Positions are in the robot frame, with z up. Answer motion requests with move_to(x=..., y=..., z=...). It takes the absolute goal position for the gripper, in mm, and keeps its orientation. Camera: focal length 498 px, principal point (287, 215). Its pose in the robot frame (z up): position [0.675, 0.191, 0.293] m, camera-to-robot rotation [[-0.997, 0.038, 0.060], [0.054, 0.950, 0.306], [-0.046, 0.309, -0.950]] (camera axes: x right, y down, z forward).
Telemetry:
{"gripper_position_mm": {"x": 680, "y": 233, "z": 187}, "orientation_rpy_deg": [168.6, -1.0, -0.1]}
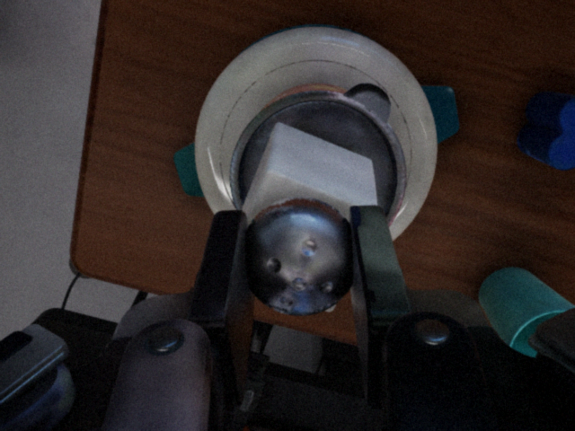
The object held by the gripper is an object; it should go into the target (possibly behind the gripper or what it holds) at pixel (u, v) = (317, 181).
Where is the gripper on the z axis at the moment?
187
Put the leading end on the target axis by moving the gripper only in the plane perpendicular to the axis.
move_to(x=676, y=234, z=187)
